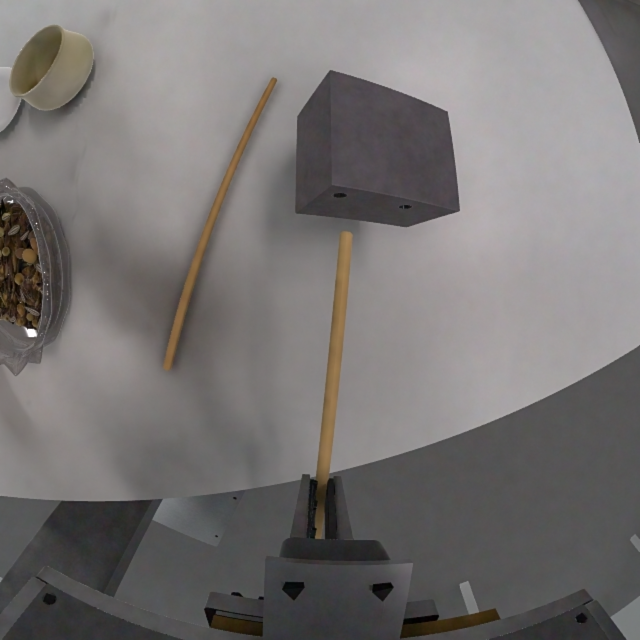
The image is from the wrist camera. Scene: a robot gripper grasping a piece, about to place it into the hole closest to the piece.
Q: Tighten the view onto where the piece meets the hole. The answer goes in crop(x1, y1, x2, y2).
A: crop(250, 140, 430, 320)
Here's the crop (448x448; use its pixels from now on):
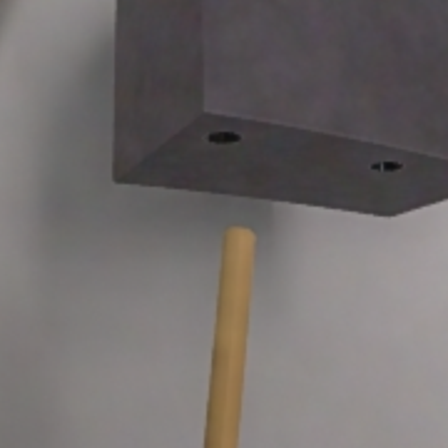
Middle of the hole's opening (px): (223, 137)
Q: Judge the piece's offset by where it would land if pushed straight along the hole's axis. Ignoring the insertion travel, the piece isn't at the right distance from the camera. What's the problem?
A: It's too close to the camera.
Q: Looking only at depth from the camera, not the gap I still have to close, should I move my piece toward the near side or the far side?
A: Toward the far side.
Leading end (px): (240, 228)
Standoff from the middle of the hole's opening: 17 mm
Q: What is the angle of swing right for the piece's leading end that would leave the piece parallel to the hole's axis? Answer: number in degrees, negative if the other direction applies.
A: -5
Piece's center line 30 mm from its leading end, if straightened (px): (241, 427)
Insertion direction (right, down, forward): [0.00, -1.00, -0.05]
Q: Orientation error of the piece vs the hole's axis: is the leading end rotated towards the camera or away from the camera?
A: Towards
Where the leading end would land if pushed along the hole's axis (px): (238, 123)
